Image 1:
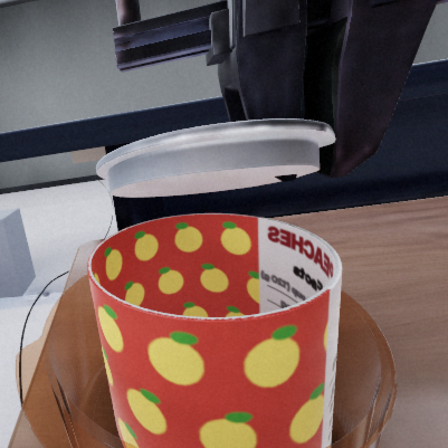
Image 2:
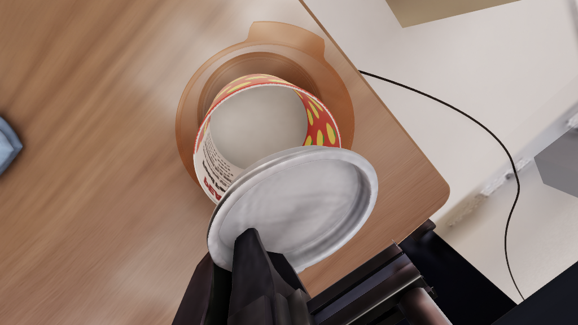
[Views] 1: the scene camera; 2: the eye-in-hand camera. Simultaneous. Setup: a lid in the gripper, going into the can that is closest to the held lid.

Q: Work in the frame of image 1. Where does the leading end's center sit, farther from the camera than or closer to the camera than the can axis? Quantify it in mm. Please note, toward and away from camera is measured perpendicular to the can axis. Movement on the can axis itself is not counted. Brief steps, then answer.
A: Image 1: leading end at (202, 186), can at (196, 247)
Image 2: leading end at (291, 206), can at (271, 160)
Let g be the gap along the axis, d the offset away from image 1's camera, and s the offset to the right in image 1
s ≈ 2.8 mm
In image 1 it looks 18.8 mm out along the axis: 0.91 g + 0.41 d - 0.01 s = 18.8
In image 2 it looks 20.0 mm out along the axis: 0.4 g + 0.88 d + 0.24 s = 20.0
Solving: g = 13.6 mm, d = 15.8 mm
Answer: farther, 15.8 mm
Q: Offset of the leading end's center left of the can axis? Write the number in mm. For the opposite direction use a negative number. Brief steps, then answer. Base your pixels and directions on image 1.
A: Leading end at (202, 186), can at (196, 247)
Gap along the axis ≈ 13.6 mm
Pushed straight in, it lands at (205, 227)
Its miss has a component of 9.8 px right
Scale that way ≈ 3.49 px/mm
Offset = 9.8 / 3.49 = 2.8 mm
Answer: -2.8
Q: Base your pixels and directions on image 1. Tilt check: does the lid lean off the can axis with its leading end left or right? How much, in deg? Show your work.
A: Leading end at (202, 186)
10 mm back along its center line: (199, 155)
If it were straight, that would be at (200, 154)
The difference has a component of 0.7 px left
At about 3.41 px/mm, that's 0.7 / 3.41 = 0.2 mm
Its tail end leans asin(0.2 / 10) = 1° that way, so its leading end points right
Answer: right, 1°
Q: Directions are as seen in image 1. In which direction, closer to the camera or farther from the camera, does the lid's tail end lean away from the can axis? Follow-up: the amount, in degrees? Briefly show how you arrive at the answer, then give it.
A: If it were straight, the lid would be seen about 77° from end-on
It's seen about 96° from end-on
Its tail end leans 96 - 77 = 19° farther from the camera, so its leading end points closer to the camera
Answer: farther, 19°
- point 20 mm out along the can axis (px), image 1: (191, 176)
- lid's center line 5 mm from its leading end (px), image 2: (296, 216)
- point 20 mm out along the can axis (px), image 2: (279, 182)
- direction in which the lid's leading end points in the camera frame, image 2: [-0.36, -0.59, 0.72]
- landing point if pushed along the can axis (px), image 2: (285, 190)
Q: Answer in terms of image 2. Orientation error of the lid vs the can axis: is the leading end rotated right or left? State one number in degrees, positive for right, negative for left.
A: -6
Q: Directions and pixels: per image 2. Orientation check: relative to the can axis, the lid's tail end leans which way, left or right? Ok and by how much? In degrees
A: right, 6°
